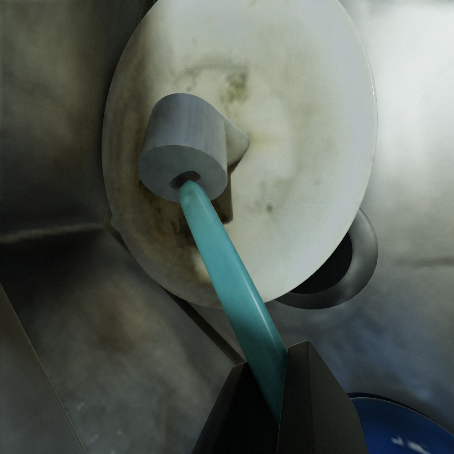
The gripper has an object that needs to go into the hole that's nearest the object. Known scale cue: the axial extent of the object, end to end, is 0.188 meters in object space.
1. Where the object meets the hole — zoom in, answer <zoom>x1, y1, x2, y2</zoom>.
<zoom>130, 130, 300, 300</zoom>
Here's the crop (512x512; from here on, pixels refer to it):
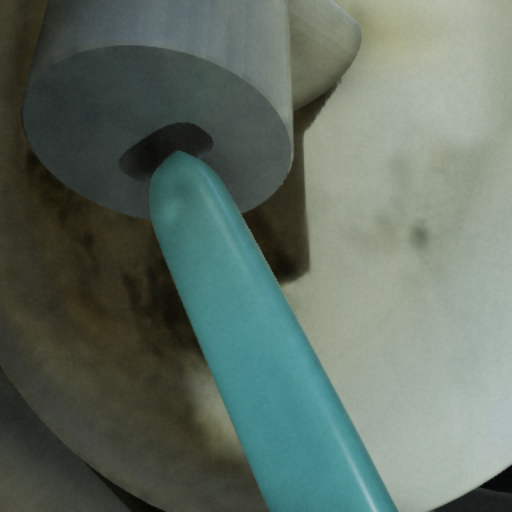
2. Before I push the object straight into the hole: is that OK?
Not yet. Swing the object's tail end 23° left and 9° farther from the camera, pivoting on its leading end. Then guide it straight in.
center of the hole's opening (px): [164, 155]
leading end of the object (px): [167, 164]
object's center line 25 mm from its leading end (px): [221, 277]
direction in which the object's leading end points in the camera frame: [-0.43, -0.81, 0.40]
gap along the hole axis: 2 mm
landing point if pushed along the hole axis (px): [168, 153]
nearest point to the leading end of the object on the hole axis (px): [163, 165]
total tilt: 24°
